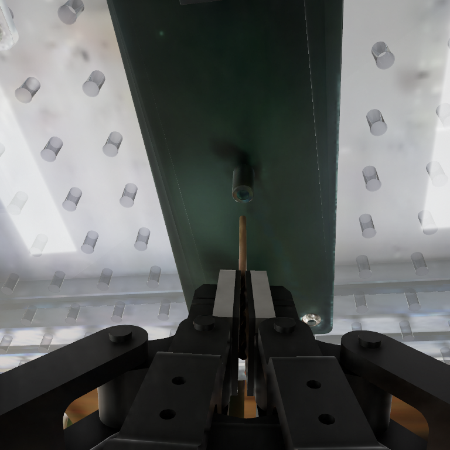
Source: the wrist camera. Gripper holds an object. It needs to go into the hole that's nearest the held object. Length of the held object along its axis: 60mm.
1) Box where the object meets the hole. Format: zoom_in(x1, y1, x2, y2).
zoom_in(190, 170, 300, 280)
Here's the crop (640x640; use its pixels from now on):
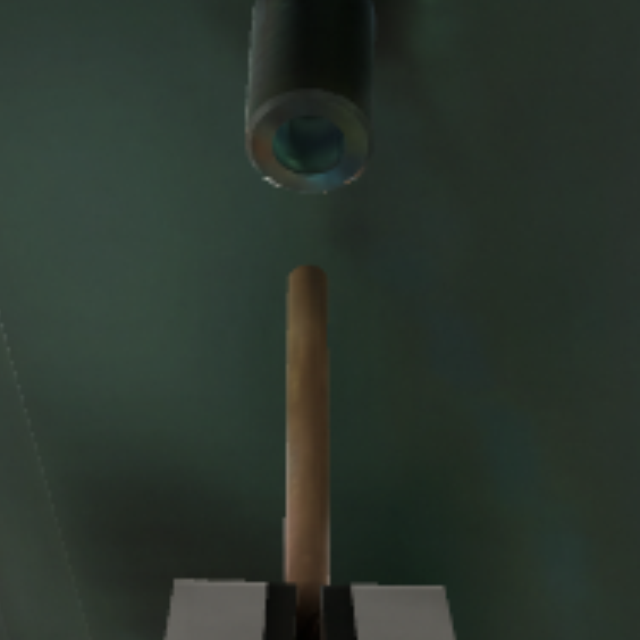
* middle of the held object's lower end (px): [308, 277]
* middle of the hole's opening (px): [309, 145]
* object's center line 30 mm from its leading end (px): [306, 628]
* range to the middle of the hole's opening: 17.3 cm
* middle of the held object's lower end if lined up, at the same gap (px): [308, 174]
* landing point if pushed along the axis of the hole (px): [309, 249]
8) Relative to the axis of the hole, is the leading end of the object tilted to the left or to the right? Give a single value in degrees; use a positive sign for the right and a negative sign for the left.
-1
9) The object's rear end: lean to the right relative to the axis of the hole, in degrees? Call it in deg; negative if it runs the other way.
1
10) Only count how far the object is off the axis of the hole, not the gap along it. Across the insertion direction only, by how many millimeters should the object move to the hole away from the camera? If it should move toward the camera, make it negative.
-8.1 mm
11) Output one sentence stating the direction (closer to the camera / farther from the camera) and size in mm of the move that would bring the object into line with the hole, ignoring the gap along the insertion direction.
Move it 8.1 mm closer to the camera.
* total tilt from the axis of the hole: 1°
